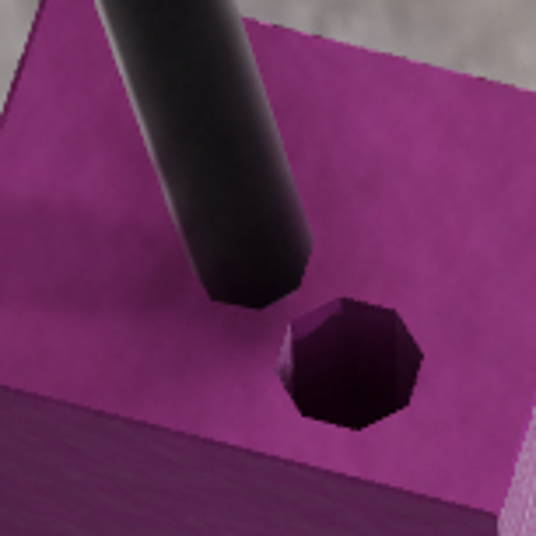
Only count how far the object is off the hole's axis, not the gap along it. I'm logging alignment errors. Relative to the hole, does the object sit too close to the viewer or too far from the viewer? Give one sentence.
It sits too far from the viewer.
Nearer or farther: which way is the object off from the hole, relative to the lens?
Farther
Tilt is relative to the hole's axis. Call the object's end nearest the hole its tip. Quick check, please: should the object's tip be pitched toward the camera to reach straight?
No
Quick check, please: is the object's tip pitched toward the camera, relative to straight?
Yes
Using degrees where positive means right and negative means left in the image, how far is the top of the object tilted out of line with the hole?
-8°
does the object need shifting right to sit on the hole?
yes
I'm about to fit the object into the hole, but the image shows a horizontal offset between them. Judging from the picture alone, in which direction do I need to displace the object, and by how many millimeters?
Right, 6.1 mm.
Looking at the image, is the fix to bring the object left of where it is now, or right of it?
The fix is to bring it right.
